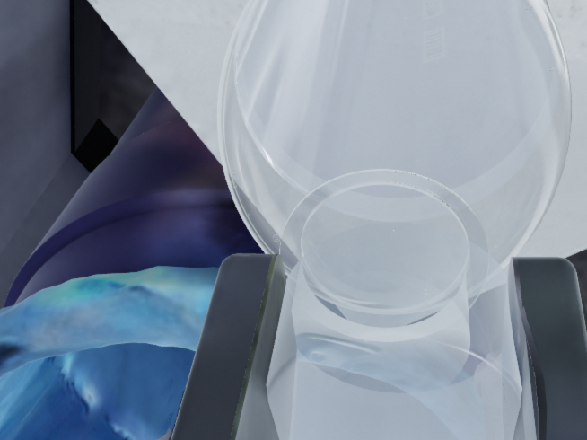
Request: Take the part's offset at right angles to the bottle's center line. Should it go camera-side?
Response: No.
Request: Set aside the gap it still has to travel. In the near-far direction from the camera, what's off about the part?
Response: It's too near the camera.
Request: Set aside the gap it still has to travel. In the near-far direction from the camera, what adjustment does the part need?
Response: Move it farther from the camera.
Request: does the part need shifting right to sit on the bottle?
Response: no
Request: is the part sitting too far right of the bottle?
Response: yes
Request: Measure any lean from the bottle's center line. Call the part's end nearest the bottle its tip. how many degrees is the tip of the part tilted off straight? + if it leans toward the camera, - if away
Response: +3°
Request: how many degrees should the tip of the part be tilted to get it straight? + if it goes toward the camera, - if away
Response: -3°
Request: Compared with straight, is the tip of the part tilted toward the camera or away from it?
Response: The tip is tilted 3° toward the camera.
